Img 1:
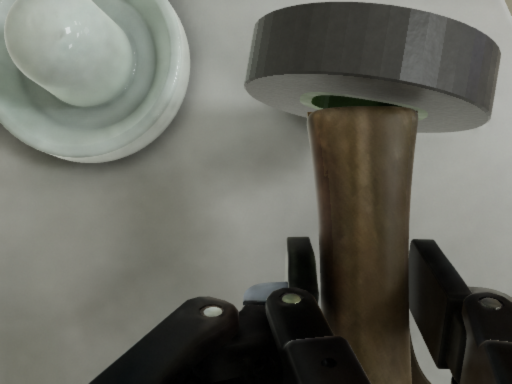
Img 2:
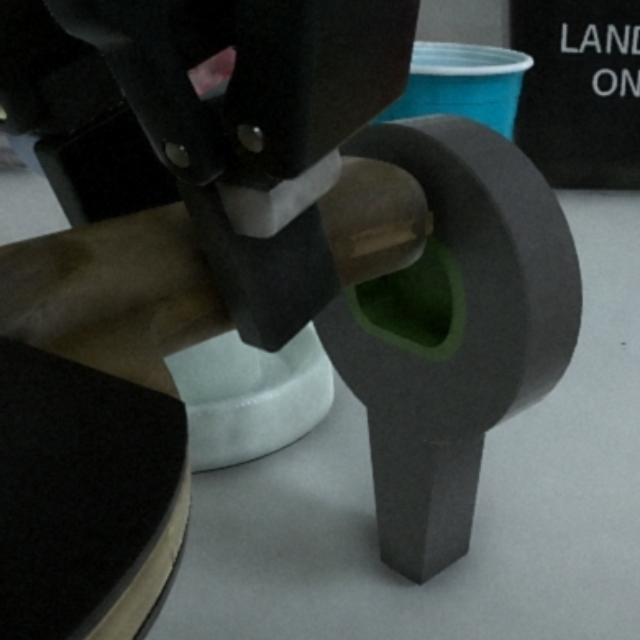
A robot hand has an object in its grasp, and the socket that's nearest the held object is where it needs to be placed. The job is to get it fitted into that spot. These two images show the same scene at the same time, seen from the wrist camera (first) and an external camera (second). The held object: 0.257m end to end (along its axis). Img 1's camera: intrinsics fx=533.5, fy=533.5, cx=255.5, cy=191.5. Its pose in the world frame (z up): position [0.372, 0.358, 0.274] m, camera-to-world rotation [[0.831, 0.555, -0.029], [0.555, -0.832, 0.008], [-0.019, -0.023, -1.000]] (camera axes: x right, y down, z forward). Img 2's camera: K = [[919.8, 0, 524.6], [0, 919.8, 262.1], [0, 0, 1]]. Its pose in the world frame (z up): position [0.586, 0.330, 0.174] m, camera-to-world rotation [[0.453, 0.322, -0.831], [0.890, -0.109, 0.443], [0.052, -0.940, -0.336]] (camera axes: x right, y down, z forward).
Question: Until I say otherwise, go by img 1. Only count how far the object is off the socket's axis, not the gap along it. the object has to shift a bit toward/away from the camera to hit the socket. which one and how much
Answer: away, 21.3 mm
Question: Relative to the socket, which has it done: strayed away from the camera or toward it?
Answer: toward
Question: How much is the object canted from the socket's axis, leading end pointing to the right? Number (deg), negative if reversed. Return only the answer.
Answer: -11
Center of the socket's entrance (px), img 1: (361, 108)
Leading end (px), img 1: (361, 112)
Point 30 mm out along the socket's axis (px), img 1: (347, 192)
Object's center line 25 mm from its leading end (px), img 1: (362, 192)
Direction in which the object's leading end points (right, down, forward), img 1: [-0.02, -1.00, 0.04]
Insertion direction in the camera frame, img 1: [0.17, -0.99, 0.02]
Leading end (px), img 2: (375, 210)
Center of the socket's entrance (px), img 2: (400, 289)
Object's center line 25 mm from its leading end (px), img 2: (306, 234)
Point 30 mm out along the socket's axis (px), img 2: (305, 322)
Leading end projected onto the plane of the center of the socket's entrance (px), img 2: (392, 206)
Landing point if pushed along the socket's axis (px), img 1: (364, 94)
